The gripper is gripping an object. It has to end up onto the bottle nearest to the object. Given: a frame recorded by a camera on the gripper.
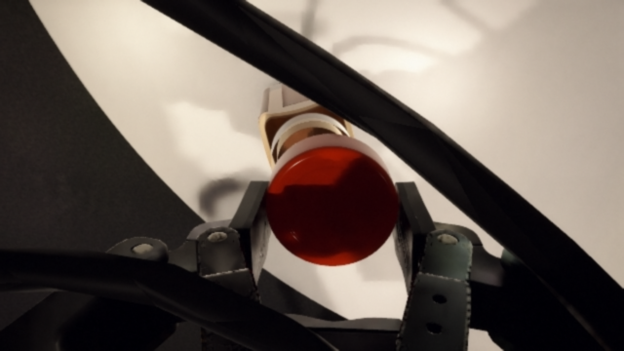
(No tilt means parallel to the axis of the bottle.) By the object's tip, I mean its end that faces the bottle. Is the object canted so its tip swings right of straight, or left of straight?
Right

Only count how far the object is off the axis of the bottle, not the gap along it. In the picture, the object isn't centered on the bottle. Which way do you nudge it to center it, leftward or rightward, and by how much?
Leftward, 3 mm

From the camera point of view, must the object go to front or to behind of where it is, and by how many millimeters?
To behind, 1 mm

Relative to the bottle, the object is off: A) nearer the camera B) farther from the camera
A
